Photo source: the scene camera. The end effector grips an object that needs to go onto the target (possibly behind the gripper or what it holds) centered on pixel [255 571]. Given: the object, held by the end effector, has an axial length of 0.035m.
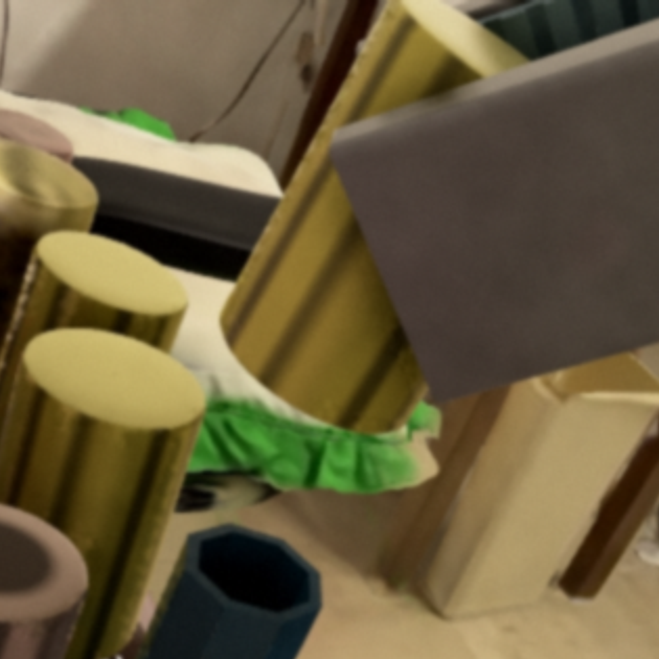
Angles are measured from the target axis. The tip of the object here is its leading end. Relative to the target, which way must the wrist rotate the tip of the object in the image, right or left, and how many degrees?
Right, 5 degrees
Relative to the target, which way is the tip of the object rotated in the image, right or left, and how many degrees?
Left, 5 degrees
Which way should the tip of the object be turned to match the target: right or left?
Right
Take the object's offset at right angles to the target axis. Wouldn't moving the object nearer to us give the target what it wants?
Yes
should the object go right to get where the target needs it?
yes
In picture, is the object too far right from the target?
No
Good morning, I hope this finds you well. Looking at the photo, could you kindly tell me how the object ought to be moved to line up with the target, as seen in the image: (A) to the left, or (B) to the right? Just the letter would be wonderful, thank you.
B
